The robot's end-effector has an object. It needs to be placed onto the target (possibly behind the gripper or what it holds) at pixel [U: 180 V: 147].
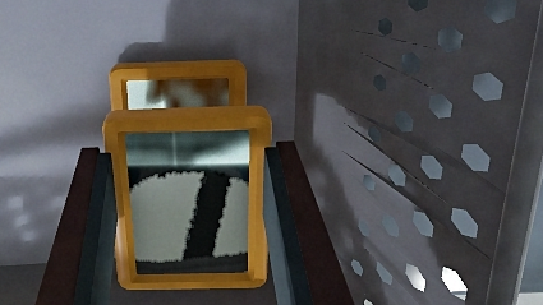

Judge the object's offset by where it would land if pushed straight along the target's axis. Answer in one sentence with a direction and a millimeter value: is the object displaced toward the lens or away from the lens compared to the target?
It is displaced 5 mm away from the lens.

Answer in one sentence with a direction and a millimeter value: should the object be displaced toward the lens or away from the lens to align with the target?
It should be displaced 5 mm toward the lens.

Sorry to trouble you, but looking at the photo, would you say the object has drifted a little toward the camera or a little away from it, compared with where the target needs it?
away

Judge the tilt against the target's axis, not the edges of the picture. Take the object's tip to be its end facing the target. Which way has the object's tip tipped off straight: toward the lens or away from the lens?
Toward the lens, by 4°.

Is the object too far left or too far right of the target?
right

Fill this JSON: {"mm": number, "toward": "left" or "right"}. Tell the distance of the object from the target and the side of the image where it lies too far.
{"mm": 2, "toward": "right"}

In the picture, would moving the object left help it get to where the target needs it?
Yes
